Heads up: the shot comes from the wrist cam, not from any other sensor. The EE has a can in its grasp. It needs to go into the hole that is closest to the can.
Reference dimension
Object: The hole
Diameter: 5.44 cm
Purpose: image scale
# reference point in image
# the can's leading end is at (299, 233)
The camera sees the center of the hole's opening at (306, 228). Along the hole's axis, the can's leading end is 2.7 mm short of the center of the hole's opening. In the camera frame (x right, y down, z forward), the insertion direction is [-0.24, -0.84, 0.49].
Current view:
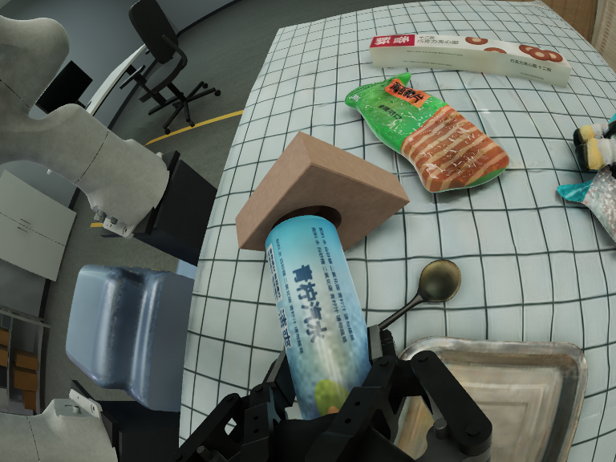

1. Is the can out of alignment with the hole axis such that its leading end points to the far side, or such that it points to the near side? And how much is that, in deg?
0 degrees
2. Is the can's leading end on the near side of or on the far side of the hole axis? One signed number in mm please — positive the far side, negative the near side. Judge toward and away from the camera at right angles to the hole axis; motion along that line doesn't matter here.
0.1
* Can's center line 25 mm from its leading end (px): (307, 263)
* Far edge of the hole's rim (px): (310, 244)
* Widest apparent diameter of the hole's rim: 73 px
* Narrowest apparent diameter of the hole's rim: 37 px
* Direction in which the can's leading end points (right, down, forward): [-0.23, -0.84, 0.49]
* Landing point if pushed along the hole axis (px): (298, 230)
